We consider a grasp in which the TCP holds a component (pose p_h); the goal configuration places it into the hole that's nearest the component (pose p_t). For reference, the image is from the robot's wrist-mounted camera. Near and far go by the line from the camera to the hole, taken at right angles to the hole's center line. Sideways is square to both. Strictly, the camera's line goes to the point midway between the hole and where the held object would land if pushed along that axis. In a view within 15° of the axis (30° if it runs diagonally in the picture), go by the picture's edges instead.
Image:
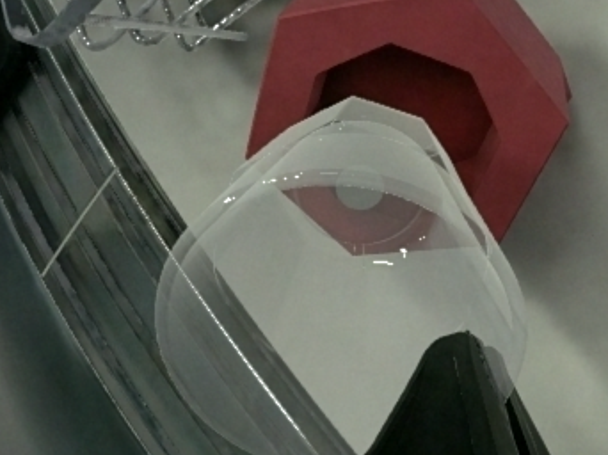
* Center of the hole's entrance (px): [397, 139]
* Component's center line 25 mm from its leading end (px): [354, 226]
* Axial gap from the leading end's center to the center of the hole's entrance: 10.6 mm
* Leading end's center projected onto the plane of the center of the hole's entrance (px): [367, 161]
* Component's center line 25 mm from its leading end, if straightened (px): [340, 244]

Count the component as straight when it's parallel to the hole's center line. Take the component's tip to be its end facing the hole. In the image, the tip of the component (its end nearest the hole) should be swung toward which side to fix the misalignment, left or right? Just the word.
right

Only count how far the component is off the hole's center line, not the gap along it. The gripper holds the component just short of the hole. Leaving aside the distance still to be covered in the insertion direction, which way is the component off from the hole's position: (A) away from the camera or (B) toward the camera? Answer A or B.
A

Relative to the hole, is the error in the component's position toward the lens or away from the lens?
Away from the lens

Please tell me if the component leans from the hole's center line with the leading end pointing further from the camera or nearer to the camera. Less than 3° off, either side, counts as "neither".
Further

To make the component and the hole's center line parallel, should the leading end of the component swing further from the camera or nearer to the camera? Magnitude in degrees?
13.5° nearer
